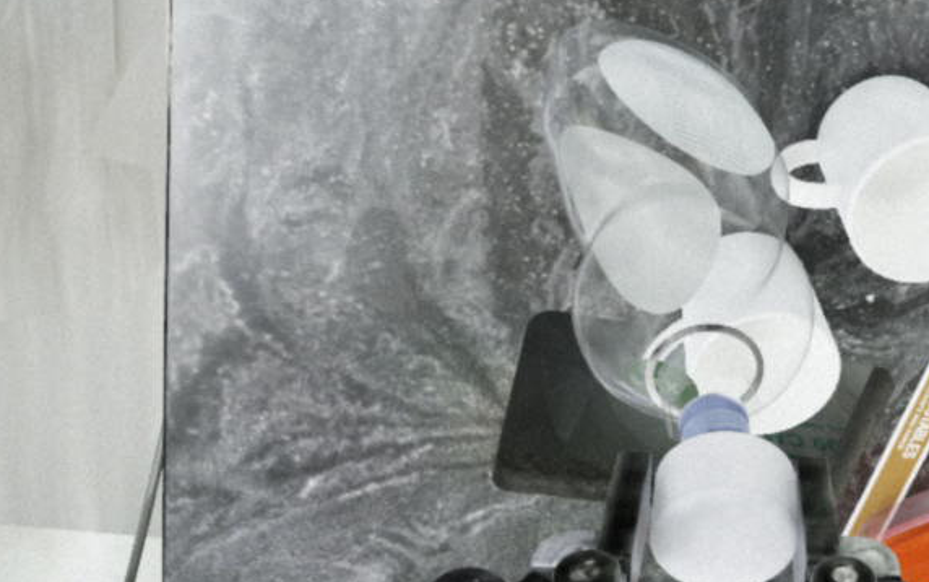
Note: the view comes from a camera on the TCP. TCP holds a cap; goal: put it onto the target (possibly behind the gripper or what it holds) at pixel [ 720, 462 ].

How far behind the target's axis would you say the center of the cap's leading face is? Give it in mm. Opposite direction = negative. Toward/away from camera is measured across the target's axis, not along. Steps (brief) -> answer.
Leading end at x=725, y=483, target at x=720, y=462
Gap along the axis ≈ 9.0 mm
Pushed straight on, it lands at x=721, y=455
Its miss has a component of 7.0 px toward the viewer
Scale that way ≈ 3.09 px/mm
Offset = 7.0 / 3.09 = 2.3 mm
So: -2.3

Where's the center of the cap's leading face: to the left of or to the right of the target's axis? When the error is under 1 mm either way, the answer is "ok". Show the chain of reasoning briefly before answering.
Leading end at x=725, y=483, target at x=720, y=462
Gap along the axis ≈ 9.0 mm
Pushed straight on, it lands at x=721, y=455
Its miss has a component of 2.5 px to the right
Scale that way ≈ 4.25 px/mm
Offset = 2.5 / 4.25 = 0.6 mm
So: ok

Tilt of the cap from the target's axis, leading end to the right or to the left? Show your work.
Leading end at x=725, y=483
10 mm back along its center line: x=725, y=517
If it were straight, that would be at x=731, y=516
The difference has a component of 6.1 px to the left
At about 4.63 px/mm, that's 6.1 / 4.63 = 1.3 mm
Its rear end leans asin(1.3 / 10) = 7° that way, so its leading end points to the right
So: Right

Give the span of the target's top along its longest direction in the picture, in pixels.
87 px

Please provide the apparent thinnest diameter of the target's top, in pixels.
63 px

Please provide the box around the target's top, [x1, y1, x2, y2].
[676, 429, 763, 493]

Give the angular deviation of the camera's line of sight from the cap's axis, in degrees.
46°

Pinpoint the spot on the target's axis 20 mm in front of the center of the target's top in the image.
x=729, y=527

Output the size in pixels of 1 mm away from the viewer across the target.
3.1

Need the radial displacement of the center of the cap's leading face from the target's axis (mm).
2.3 mm
